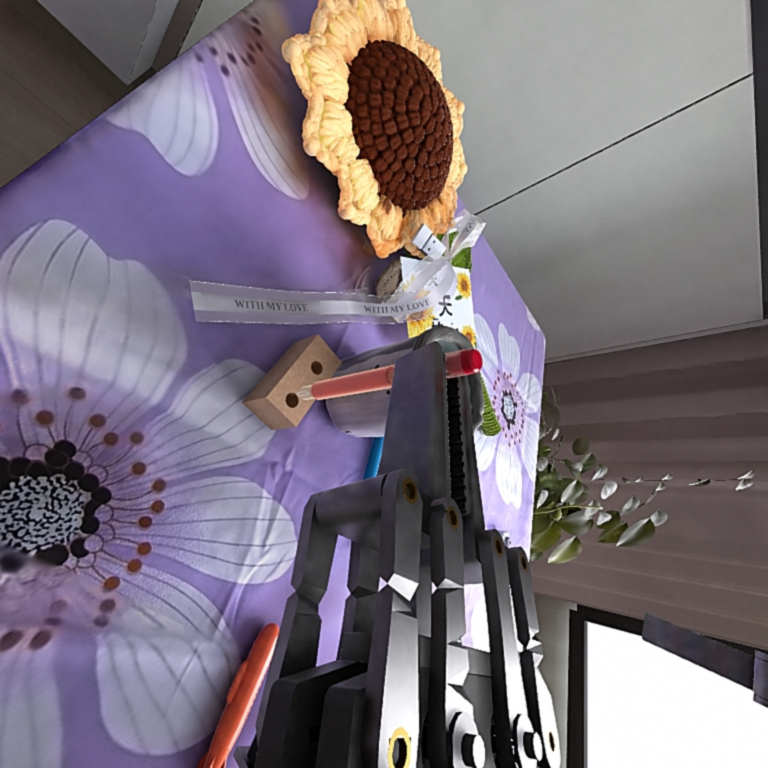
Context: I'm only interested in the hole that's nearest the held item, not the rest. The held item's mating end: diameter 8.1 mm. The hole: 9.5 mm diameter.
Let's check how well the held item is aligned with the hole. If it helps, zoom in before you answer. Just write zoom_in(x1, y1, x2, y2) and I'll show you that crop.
zoom_in(250, 340, 350, 440)
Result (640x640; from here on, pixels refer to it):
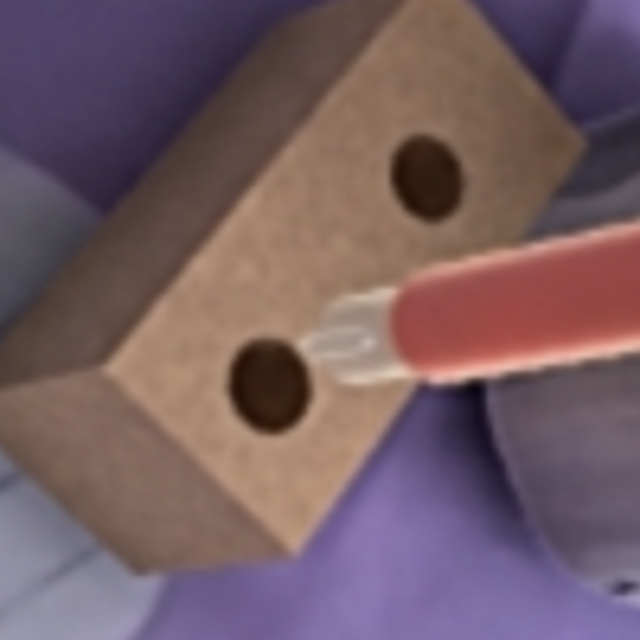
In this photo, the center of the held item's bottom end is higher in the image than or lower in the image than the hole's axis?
Higher
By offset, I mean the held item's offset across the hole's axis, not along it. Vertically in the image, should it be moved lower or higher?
Lower
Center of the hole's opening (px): (270, 385)
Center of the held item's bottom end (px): (305, 349)
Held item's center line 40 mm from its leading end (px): (575, 296)
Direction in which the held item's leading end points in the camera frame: [-0.73, 0.13, 0.67]
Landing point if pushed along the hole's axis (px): (279, 354)
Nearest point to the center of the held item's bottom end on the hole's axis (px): (296, 380)
